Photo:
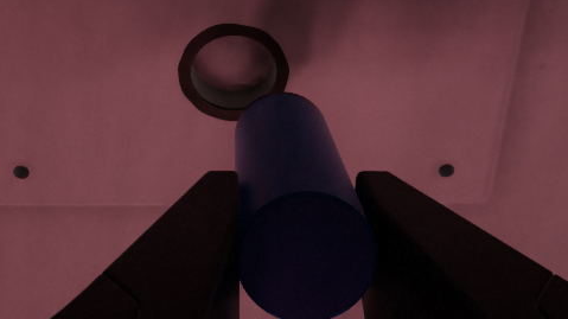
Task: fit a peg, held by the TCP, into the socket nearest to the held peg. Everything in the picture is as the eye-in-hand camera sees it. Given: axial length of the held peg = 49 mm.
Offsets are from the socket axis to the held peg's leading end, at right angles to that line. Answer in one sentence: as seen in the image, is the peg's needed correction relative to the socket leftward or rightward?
Its needed correction is leftward.
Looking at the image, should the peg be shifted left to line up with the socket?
Yes
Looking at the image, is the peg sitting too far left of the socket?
No
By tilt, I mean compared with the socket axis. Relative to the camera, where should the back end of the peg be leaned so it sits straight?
Away from the camera
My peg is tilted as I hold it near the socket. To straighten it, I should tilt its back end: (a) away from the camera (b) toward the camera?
a
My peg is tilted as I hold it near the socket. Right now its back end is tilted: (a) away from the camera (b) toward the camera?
b
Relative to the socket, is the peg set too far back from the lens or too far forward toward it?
Too far forward toward the lens, 0.6 mm.
